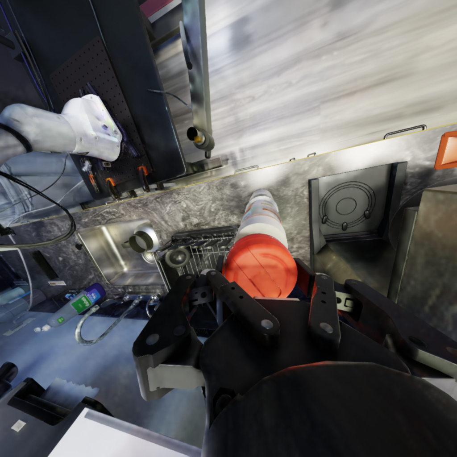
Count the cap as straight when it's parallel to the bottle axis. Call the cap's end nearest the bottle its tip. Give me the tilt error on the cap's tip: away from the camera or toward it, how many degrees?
Away from the camera, 5°
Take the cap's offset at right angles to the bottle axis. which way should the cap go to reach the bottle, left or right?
right
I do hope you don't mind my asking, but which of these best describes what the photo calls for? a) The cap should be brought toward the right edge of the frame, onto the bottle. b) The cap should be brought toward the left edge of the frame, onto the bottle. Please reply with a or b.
a
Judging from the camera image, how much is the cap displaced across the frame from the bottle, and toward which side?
2.7 mm toward the left
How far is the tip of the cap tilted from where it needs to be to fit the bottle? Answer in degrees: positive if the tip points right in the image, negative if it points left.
-11°
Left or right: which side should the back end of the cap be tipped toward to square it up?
Left
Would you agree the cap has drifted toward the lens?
No
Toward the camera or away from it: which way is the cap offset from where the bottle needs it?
Away
